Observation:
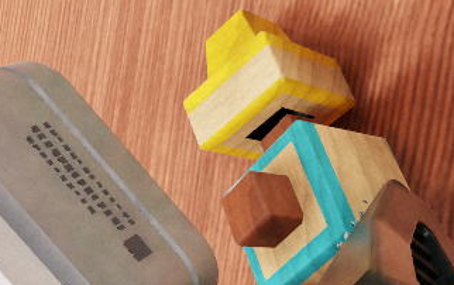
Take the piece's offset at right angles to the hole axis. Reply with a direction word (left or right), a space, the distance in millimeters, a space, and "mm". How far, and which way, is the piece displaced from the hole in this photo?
right 2 mm
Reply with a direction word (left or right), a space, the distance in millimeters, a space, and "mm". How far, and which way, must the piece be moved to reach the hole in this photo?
left 2 mm
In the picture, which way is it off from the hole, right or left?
right
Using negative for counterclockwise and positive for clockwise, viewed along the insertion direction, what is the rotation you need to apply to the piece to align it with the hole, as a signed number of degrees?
+7°
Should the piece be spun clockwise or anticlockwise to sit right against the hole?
clockwise
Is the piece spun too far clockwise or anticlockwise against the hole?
anticlockwise
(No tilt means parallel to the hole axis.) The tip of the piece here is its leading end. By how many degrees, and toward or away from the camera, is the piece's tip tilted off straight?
5 degrees, away from the camera.
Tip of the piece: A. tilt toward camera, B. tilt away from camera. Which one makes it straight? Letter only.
A
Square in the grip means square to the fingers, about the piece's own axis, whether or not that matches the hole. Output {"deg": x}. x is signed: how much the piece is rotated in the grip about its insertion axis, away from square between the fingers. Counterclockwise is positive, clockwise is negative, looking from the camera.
{"deg": 6}
